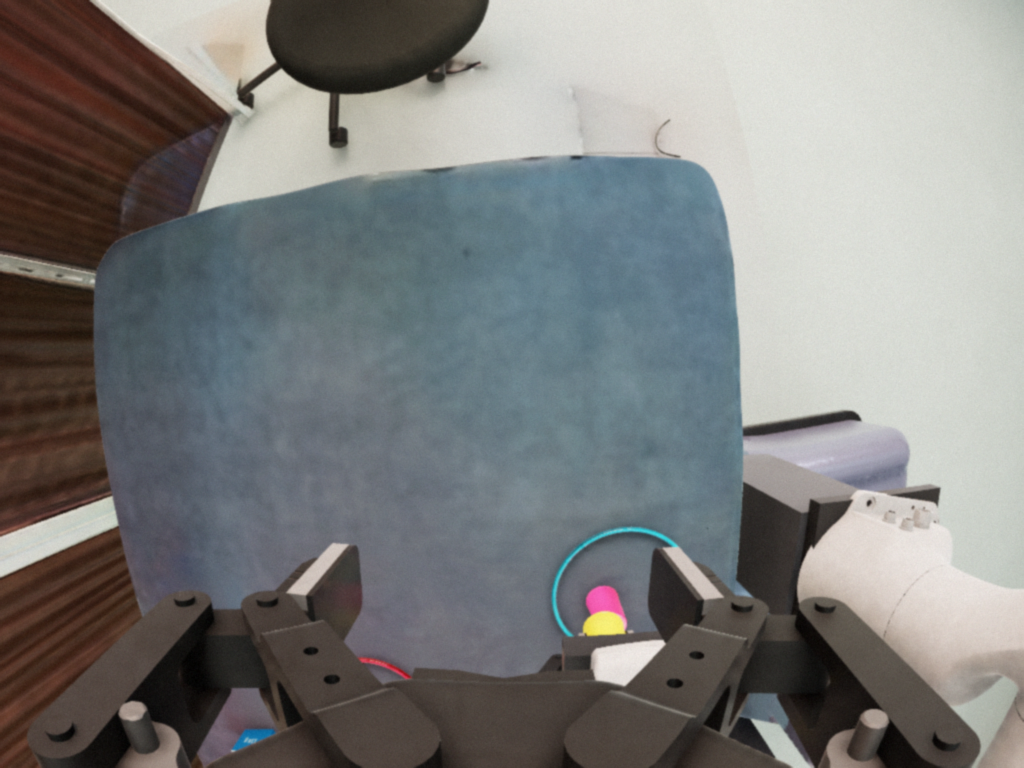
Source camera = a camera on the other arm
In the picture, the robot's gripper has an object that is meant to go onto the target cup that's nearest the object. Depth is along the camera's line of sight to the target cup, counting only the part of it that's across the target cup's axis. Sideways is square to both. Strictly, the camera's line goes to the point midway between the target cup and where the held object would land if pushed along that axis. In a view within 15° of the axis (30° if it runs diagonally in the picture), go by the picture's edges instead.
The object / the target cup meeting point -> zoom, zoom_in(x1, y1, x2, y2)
zoom_in(530, 570, 630, 670)
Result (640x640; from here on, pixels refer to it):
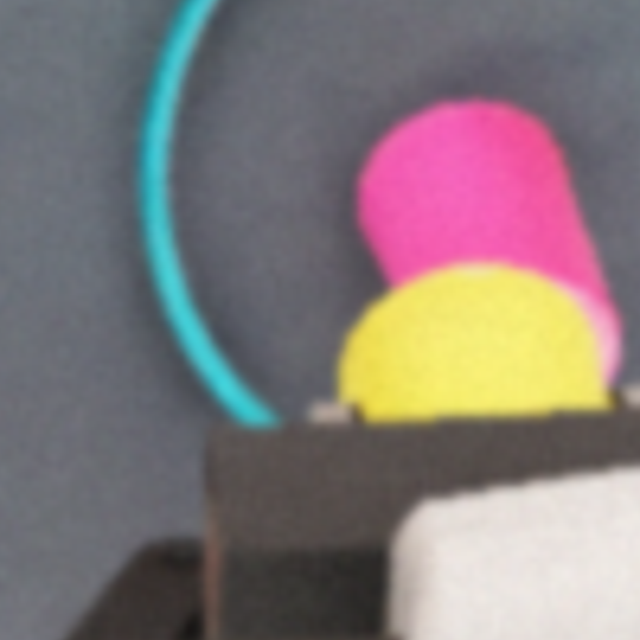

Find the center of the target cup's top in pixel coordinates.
(526, 360)

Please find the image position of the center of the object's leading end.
(468, 374)

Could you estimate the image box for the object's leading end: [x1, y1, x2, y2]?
[338, 263, 598, 481]

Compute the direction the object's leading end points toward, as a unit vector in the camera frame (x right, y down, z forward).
[0.05, -0.06, 1.00]

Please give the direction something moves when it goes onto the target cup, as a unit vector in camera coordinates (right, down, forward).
[-0.01, -0.05, 1.00]

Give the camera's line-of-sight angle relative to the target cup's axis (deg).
32.8

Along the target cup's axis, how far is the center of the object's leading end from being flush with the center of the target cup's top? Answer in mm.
3 mm

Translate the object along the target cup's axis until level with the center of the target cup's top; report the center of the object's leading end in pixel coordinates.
(465, 365)

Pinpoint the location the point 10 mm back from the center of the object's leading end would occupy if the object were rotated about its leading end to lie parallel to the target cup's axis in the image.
(481, 409)

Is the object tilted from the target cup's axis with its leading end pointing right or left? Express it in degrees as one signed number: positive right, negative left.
3.2

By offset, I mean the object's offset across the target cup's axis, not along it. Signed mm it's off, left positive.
8 mm

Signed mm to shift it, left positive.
-8 mm
